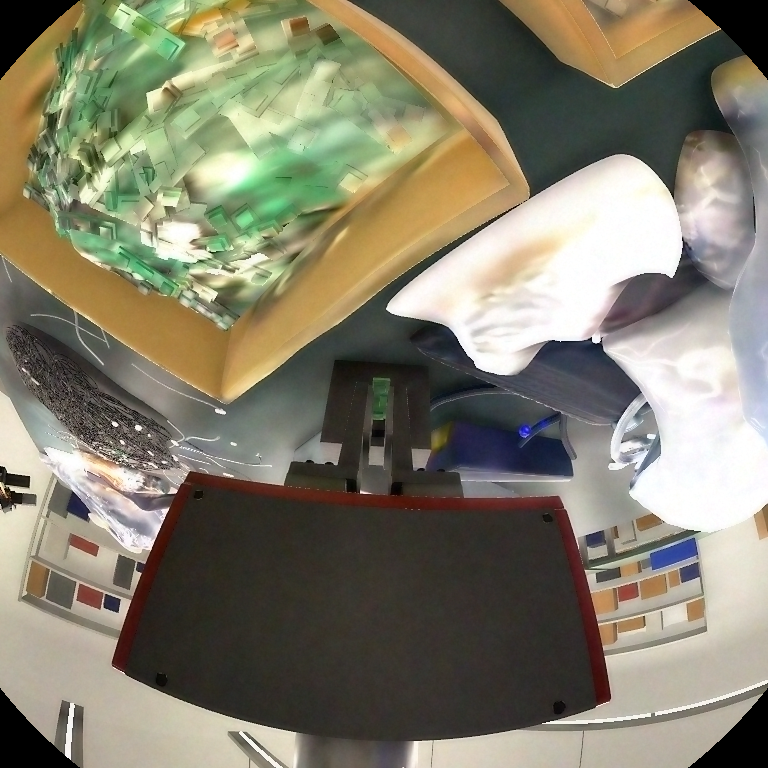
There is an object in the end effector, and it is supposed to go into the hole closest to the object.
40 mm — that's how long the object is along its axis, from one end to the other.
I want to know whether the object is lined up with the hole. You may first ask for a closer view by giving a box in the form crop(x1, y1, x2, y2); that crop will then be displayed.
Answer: crop(320, 370, 420, 470)
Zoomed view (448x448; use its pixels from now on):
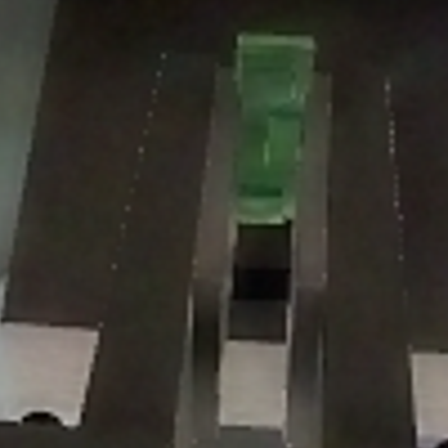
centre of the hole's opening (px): (261, 283)
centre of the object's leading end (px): (265, 217)
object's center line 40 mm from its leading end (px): (275, 46)
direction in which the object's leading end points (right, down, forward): [-0.04, 0.57, 0.82]
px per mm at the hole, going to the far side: 6.1
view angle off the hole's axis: 29°
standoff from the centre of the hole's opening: 15.3 mm
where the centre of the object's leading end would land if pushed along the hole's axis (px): (261, 273)
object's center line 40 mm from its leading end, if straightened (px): (278, 30)

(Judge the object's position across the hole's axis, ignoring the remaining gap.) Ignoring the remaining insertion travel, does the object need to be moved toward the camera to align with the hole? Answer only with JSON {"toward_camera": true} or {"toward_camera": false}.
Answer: {"toward_camera": true}

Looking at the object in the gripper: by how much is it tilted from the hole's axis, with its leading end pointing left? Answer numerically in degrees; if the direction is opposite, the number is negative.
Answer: 0

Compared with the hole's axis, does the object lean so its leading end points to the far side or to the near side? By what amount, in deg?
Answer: far side, 3°
